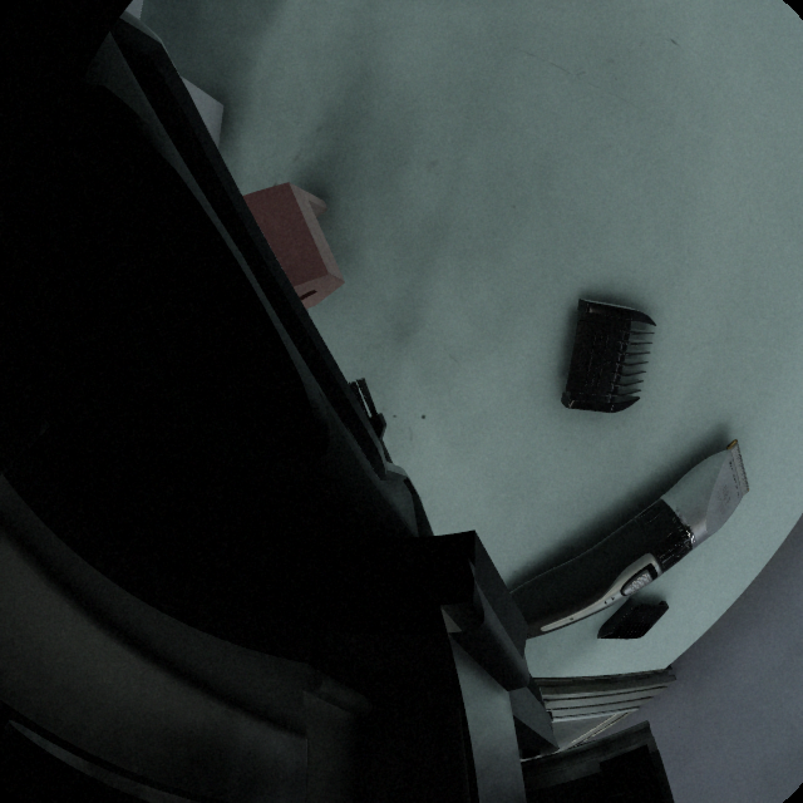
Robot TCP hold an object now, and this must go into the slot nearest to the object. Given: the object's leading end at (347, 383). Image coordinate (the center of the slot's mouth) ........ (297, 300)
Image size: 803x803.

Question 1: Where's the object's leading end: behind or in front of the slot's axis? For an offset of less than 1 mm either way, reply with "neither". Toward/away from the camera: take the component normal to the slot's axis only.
Behind
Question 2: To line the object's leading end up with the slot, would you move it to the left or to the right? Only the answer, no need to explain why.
Left
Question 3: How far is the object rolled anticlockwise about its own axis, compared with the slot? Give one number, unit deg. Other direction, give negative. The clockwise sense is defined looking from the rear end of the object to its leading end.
+8
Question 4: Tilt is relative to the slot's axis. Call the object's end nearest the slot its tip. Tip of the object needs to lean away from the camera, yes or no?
No
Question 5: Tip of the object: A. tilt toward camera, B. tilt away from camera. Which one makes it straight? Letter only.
A
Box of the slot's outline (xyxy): [276, 289, 318, 310]
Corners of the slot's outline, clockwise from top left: (276, 309), (312, 289), (318, 291), (283, 310)
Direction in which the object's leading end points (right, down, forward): [-0.39, -0.92, 0.01]
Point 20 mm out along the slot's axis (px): (323, 361)
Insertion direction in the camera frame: [-0.41, -0.91, -0.08]
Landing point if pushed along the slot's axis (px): (311, 302)
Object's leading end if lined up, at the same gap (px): (335, 387)
